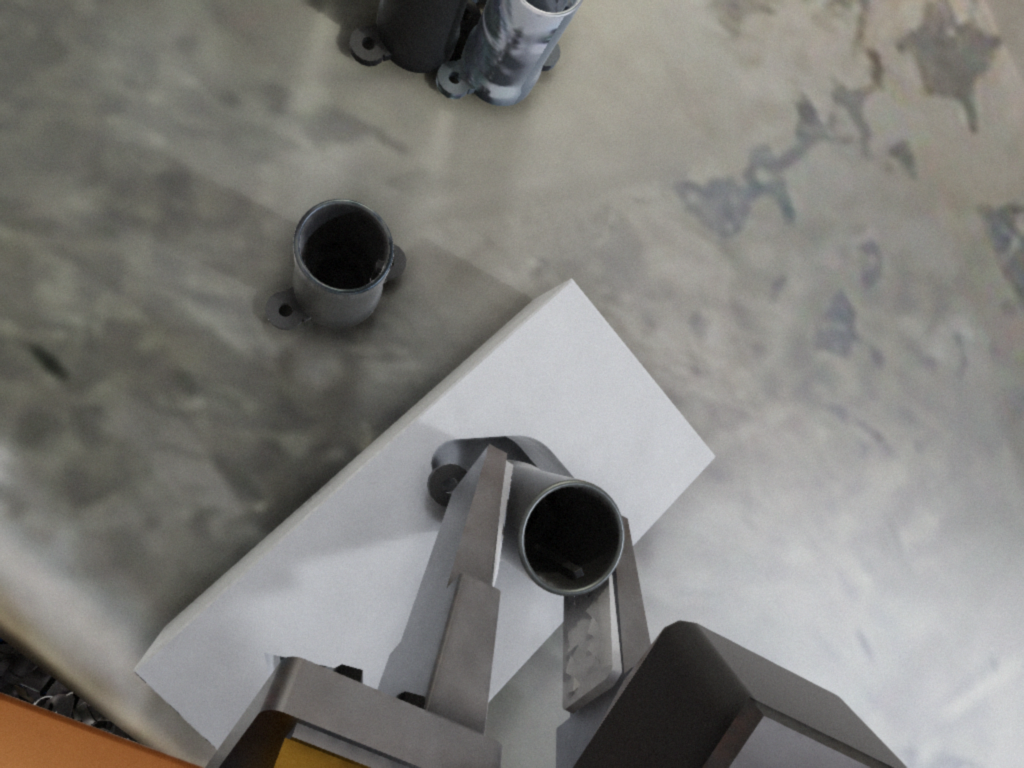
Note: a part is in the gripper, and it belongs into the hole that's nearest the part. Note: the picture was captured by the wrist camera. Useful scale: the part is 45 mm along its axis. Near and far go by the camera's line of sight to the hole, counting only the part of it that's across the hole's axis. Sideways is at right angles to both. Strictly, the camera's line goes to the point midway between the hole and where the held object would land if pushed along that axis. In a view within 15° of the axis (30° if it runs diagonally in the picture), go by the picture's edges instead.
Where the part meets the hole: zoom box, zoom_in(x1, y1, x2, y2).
zoom_in(300, 350, 650, 700)
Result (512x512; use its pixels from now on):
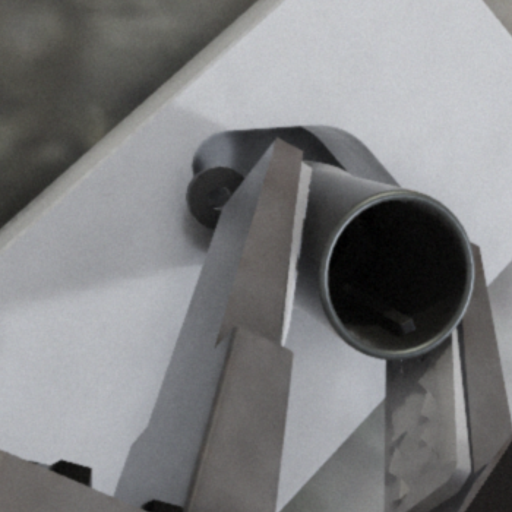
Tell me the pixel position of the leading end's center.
[300, 230]
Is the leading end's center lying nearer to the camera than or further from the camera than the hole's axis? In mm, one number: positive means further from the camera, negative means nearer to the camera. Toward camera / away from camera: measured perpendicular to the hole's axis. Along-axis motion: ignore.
-0.6
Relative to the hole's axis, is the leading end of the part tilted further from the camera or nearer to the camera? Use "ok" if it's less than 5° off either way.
ok
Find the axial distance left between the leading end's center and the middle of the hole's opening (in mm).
0.5
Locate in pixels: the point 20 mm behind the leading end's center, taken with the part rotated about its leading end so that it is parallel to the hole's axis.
[337, 247]
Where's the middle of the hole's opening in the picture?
[314, 199]
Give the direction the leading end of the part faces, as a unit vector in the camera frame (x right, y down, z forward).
[-0.29, 0.06, 0.96]
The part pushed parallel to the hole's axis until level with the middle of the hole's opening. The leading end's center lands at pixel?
[299, 230]
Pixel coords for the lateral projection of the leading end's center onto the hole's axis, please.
[315, 200]
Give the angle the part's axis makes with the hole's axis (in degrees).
0
